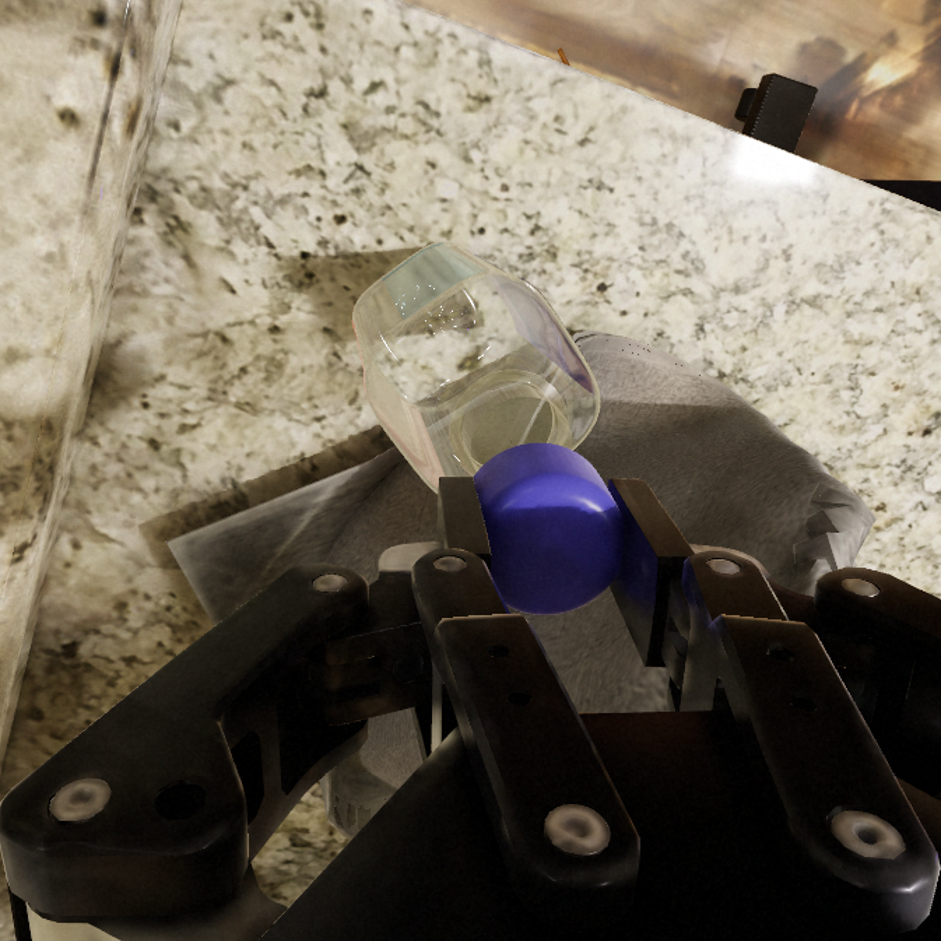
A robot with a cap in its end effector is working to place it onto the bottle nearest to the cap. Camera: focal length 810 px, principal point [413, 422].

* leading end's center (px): [534, 510]
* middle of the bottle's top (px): [521, 446]
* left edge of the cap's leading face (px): [461, 511]
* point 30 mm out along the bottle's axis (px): [554, 493]
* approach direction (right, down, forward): [-0.10, -0.30, 0.95]
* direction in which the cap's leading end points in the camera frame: [-0.03, -0.32, 0.95]
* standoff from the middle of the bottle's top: 2.69 cm
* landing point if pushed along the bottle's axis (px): [508, 466]
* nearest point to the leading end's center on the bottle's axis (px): [550, 487]

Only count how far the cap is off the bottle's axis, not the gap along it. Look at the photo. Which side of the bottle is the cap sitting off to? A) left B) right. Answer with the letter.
A

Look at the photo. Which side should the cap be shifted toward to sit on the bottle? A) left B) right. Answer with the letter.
B

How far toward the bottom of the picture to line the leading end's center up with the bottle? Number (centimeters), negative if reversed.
-0.51

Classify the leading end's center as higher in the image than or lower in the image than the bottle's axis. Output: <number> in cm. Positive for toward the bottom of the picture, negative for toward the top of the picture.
0.51

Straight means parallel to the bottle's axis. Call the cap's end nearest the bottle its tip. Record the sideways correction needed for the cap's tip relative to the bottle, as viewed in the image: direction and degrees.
Left, 4°

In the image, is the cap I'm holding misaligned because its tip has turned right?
Yes
